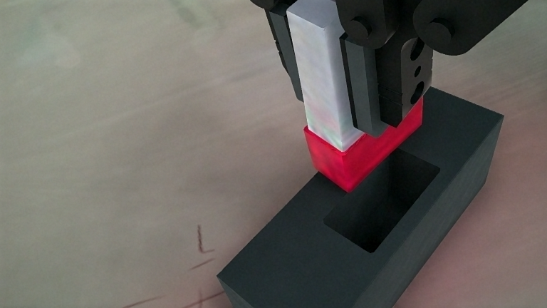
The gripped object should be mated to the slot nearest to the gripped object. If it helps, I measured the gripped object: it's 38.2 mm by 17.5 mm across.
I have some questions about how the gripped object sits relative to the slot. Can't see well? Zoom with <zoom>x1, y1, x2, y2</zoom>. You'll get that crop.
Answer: <zoom>240, 30, 510, 300</zoom>
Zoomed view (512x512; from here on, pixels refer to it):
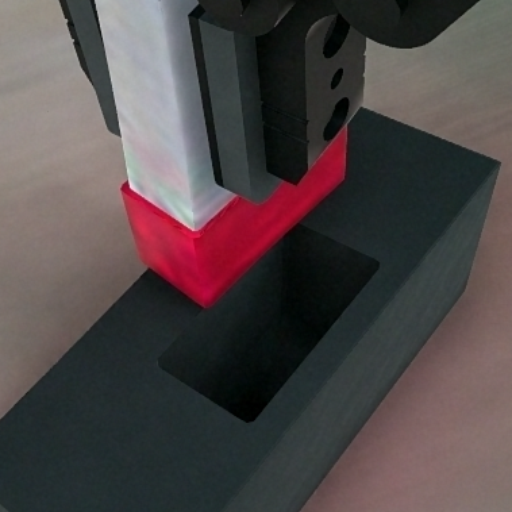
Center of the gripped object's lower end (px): (242, 218)
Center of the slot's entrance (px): (270, 312)
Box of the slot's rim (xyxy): [153, 216, 383, 426]
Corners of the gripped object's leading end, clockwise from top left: (136, 259), (273, 136), (347, 177), (207, 311)
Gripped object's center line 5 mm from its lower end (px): (240, 201)
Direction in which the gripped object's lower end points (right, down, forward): [0.22, 0.60, 0.77]
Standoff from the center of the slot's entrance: 3.4 mm
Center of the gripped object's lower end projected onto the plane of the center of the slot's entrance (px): (242, 230)
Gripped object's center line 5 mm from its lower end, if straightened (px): (242, 199)
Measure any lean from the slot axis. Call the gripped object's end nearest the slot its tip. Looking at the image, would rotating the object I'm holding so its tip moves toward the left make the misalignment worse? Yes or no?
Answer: No
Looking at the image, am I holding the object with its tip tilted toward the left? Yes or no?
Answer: No
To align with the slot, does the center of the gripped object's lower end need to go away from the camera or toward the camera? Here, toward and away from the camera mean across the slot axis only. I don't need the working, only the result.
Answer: Toward
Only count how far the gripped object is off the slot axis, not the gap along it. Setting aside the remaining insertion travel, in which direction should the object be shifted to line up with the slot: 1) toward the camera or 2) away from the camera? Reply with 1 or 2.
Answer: 1
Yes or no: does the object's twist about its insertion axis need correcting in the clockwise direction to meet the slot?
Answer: No
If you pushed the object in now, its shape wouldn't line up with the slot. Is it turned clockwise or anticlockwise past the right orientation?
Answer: It's turned clockwise past it.
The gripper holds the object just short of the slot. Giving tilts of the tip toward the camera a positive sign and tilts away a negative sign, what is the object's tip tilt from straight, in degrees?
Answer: -4°
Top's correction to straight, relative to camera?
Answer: 4° away from the camera.
